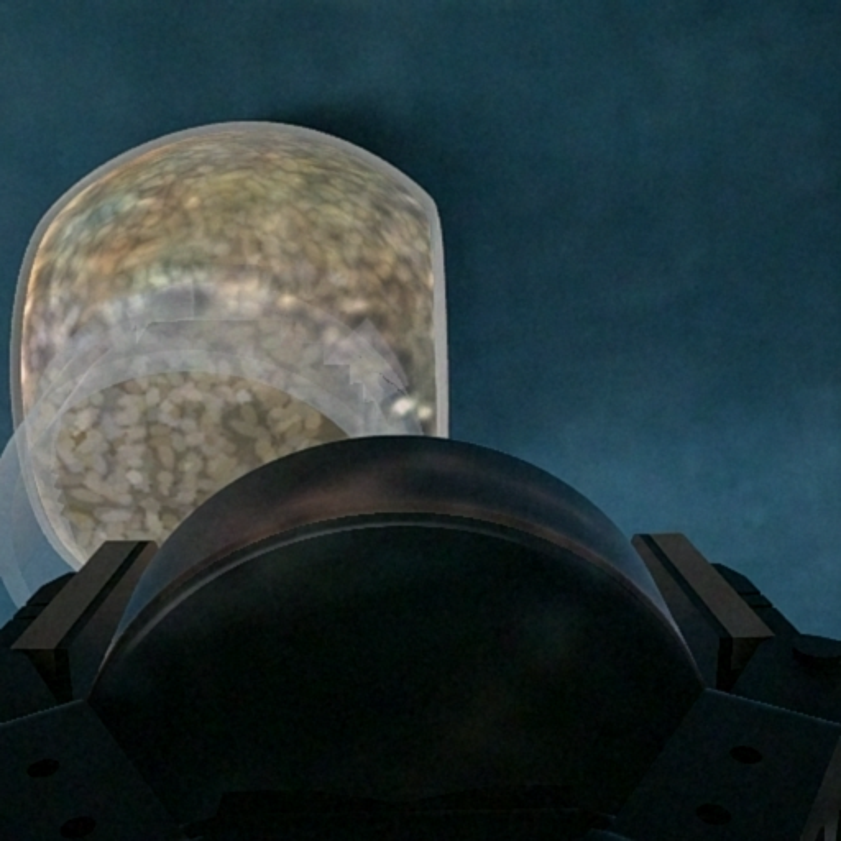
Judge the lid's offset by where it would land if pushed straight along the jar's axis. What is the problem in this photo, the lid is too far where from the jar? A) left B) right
B
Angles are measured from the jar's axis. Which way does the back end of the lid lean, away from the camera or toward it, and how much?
Toward the camera, 7 degrees.
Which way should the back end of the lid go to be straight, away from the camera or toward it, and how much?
Away from the camera, 7 degrees.
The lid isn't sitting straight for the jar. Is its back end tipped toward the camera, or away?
Toward
